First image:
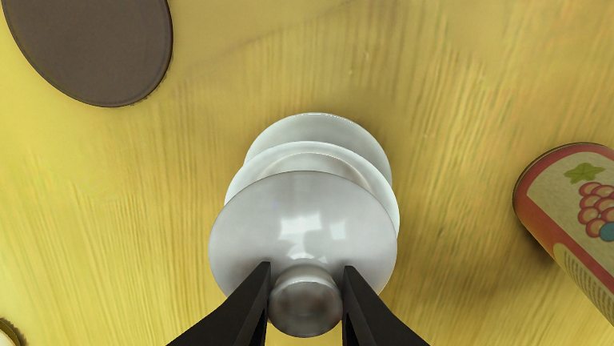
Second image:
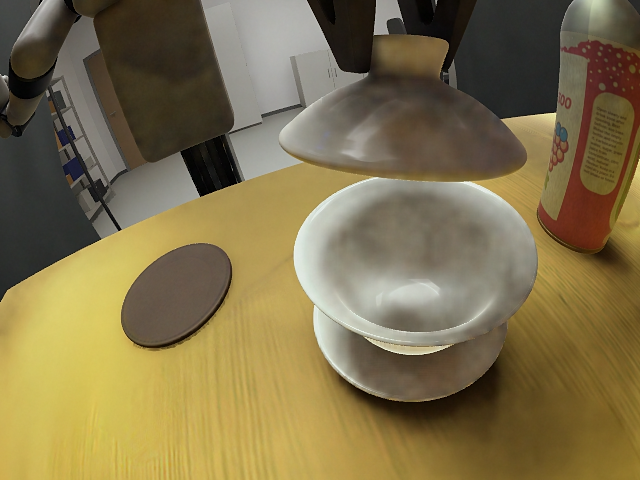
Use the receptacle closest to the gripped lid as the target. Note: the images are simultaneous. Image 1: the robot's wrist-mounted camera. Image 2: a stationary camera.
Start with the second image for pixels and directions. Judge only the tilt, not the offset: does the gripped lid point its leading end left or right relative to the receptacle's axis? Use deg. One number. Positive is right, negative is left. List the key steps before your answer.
Leading end at [403, 132]
20 mm back along its center line: [403, 67]
If it were straight, that would be at [397, 67]
The difference has a component of 6.4 px right
At about 3.52 px/mm, that's 6.4 / 3.52 = 1.8 mm
Its rear end leans asin(1.8 / 20) = 5° that way, so its leading end points left
So: -5

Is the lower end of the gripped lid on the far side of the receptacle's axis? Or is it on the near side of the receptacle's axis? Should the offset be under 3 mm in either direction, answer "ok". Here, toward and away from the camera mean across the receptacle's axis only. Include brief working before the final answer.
The second image: leading end at [403, 132], receptacle at [416, 230]
The first image: leading end at [303, 254], receptacle at [309, 224]
Let g be the gap along the axis, d the offset away from the second image's camera, and s the offset to the right in the second image
s ≈ -3.8 mm
In the second image it looks 29.7 mm out along the axis: 0.78 g + 0.63 d + 0.02 s = 29.7
In the first image it looks 12.2 mm out along the axis: 0.55 g - 0.74 d + 0.39 s = 12.2
Solving: g = 33.2 mm, d = 6.2 mm
So: Far side

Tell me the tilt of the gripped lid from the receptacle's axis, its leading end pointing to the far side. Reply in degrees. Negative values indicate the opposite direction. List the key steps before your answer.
If it were straight, the gripped lid would be seen about 71° from end-on
It's seen about 76° from end-on
Its rear end leans 76 - 71 = 5° to the far side, so its leading end points to the near side
So: -5
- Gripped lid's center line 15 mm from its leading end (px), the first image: [304, 281]
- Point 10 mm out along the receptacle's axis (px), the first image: [307, 236]
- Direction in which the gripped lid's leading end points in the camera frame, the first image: [-0.04, -0.40, 0.92]
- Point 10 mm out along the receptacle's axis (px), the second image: [417, 207]
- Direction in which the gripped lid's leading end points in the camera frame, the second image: [0.08, 0.80, 0.59]
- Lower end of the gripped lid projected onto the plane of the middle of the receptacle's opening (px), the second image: [406, 219]
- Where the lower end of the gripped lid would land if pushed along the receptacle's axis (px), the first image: [310, 211]

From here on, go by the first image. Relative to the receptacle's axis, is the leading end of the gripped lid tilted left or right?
Left

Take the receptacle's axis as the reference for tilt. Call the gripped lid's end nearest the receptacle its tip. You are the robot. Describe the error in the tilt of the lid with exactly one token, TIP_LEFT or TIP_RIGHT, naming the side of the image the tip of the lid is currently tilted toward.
TIP_LEFT

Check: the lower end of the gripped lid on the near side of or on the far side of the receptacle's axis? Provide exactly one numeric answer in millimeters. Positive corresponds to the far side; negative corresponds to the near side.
-7.3

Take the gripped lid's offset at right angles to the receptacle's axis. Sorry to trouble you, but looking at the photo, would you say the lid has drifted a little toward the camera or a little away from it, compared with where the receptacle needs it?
toward
